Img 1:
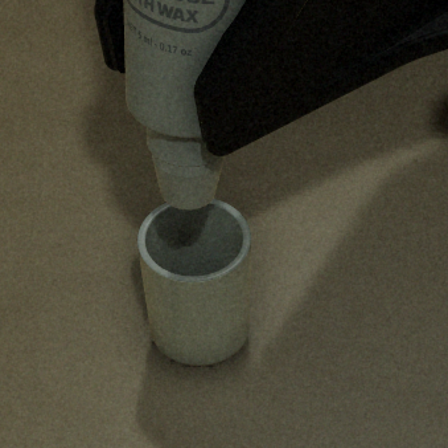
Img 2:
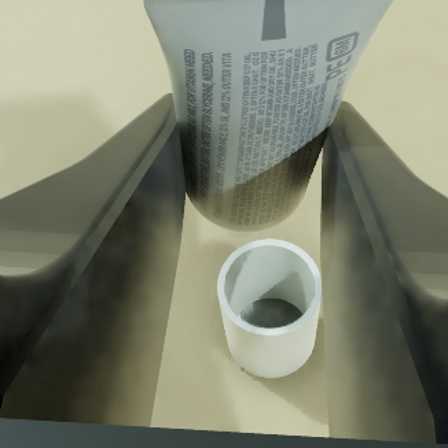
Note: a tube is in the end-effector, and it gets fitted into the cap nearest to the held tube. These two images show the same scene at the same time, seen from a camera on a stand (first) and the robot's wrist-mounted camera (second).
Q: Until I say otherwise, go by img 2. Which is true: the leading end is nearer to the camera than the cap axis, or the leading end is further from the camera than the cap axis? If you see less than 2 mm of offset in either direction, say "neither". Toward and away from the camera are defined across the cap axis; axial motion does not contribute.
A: further
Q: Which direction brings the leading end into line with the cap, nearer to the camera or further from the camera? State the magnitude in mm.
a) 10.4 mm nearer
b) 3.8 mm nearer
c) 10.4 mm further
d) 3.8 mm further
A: b
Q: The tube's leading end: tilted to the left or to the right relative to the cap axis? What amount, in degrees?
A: left, 4°
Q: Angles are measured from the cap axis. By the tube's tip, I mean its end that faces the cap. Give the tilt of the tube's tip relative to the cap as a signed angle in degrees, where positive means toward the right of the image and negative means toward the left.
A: -4°
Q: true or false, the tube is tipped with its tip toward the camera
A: false
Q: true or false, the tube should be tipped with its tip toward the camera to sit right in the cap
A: true
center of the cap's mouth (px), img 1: (193, 238)
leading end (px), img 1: (187, 195)
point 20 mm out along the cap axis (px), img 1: (186, 136)
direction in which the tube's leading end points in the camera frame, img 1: [0.08, 0.78, 0.62]
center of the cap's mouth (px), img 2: (269, 286)
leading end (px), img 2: (239, 215)
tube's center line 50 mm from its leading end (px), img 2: (266, 49)
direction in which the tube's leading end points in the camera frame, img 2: [-0.05, 0.44, 0.90]
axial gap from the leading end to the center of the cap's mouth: 14.7 mm
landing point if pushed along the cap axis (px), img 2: (241, 262)
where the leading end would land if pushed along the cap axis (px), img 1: (193, 270)
